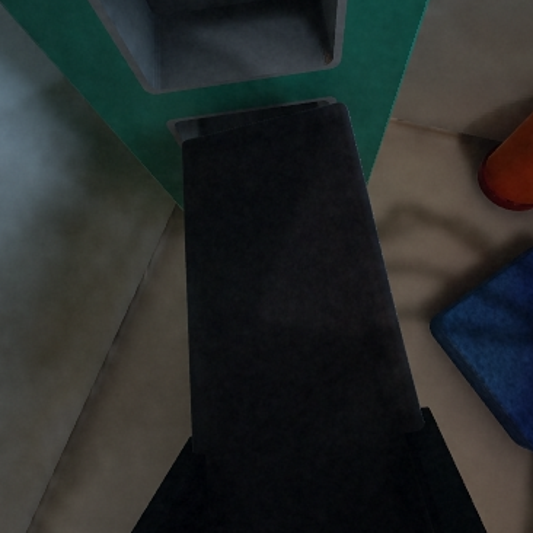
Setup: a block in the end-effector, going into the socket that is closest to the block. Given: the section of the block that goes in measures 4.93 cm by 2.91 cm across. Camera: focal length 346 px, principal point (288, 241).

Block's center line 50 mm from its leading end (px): (293, 300)
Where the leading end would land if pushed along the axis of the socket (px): (268, 116)
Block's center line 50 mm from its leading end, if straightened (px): (290, 301)
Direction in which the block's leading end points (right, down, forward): [-0.13, -0.94, 0.33]
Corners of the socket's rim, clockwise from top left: (171, 122), (330, 99), (326, 153), (200, 171)
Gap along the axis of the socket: 11.2 mm

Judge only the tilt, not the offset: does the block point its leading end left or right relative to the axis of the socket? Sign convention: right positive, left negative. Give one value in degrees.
-0.7

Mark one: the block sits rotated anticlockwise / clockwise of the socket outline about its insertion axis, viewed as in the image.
anticlockwise

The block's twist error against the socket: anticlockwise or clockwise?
The twist error is anticlockwise.
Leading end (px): (271, 145)

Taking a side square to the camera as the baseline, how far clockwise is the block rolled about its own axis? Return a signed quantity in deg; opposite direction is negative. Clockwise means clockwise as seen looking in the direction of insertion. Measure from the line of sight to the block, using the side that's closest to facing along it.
-9.7

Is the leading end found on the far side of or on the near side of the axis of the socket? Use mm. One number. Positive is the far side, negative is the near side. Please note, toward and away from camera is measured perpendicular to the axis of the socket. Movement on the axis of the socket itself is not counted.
-11.7
